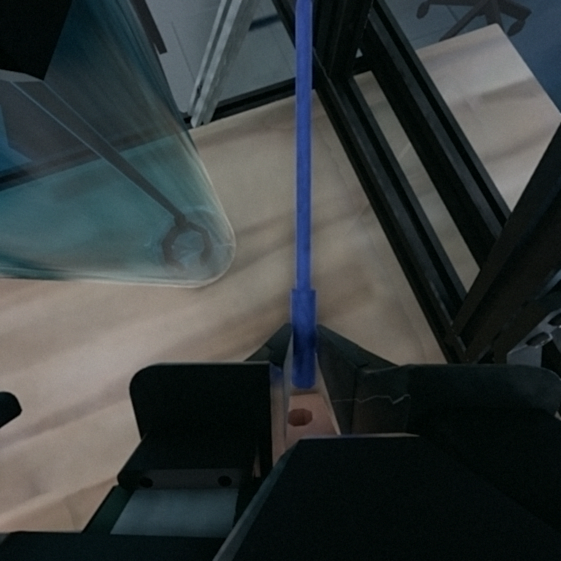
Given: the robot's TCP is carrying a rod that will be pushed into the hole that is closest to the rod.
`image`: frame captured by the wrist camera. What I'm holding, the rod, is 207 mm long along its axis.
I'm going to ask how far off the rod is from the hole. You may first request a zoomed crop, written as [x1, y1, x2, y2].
[220, 310, 390, 480]
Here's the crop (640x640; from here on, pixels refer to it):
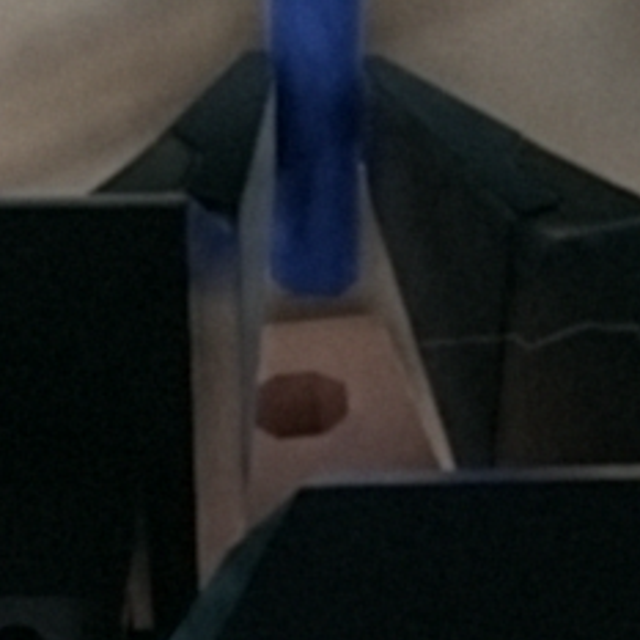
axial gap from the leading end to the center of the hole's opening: 0.0170 m
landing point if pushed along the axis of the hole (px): (327, 386)
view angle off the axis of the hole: 60 degrees

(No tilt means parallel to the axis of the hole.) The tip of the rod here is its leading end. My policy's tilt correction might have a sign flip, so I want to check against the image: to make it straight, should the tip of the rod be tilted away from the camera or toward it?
The tip should be tilted toward the camera.
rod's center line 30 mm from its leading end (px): (313, 83)
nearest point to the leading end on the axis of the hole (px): (284, 281)

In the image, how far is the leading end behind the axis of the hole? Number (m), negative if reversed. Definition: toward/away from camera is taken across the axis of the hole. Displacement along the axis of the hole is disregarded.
0.0033

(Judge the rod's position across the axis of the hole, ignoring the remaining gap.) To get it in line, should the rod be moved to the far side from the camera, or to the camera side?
To the camera side, 3.3 mm.

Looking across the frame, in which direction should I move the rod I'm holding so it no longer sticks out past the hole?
To the left.

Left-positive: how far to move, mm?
4.7 mm
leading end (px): (313, 269)
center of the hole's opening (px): (298, 402)

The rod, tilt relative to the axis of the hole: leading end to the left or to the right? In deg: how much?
left, 7 degrees

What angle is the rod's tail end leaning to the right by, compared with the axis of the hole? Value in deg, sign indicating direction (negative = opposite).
7
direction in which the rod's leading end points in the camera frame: [0.01, 1.00, 0.06]
